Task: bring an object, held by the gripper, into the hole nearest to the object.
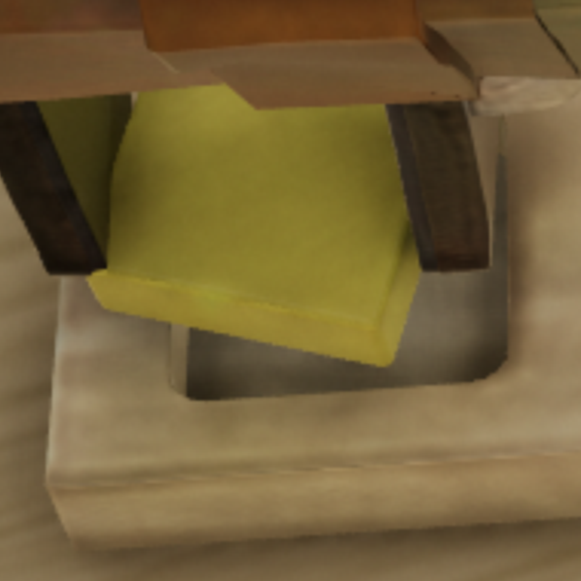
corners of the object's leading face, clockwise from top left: [185, 63], [470, 119], [392, 372], [98, 311]
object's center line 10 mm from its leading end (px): [268, 172]
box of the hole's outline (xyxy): [165, 96, 510, 403]
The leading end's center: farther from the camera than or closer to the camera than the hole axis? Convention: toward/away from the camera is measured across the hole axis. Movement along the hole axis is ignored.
farther
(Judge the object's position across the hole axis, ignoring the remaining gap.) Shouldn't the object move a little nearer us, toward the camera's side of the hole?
Yes
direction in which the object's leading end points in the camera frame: [0.05, 0.40, 0.91]
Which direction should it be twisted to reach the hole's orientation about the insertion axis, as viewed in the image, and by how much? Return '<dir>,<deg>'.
counterclockwise,17
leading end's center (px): [286, 214]
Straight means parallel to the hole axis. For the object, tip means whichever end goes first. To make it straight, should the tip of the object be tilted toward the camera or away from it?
The tip should be tilted 8° toward the camera.
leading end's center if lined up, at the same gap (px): [332, 215]
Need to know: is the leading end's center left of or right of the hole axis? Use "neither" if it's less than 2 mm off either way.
left
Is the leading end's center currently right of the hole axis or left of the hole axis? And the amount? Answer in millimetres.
left, 4.6 mm
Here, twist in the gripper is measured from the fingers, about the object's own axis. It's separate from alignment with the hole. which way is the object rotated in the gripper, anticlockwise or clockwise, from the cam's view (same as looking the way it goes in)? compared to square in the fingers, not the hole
clockwise
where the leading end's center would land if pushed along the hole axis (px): [294, 244]
